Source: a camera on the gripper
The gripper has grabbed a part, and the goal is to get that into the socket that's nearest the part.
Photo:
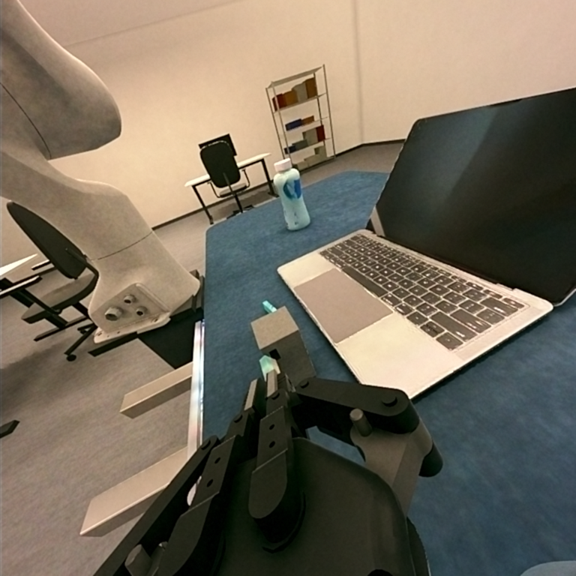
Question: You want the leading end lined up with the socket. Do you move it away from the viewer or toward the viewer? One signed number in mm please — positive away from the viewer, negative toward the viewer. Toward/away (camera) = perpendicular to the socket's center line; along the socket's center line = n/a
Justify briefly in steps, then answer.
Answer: Leading end at (267, 360), socket at (274, 355)
Gap along the axis ≈ 0.8 mm
Pushed straight in, it lands at (267, 359)
Its miss has a component of 0.6 px away from the viewer
Scale that way ≈ 0.69 px/mm
Offset = 0.6 / 0.69 = 0.9 mm
So: -0.9
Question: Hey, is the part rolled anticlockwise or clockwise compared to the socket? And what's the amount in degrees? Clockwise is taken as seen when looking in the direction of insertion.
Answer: anticlockwise, 27°
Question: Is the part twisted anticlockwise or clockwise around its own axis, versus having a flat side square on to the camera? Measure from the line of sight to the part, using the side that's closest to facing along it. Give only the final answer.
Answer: anticlockwise
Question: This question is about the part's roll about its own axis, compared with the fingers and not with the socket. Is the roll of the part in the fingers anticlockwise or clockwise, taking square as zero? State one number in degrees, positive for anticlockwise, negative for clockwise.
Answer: 20
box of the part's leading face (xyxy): [259, 354, 275, 364]
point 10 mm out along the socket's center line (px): (277, 364)
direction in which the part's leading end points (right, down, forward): [-0.33, -0.48, 0.81]
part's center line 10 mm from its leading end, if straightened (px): (270, 368)
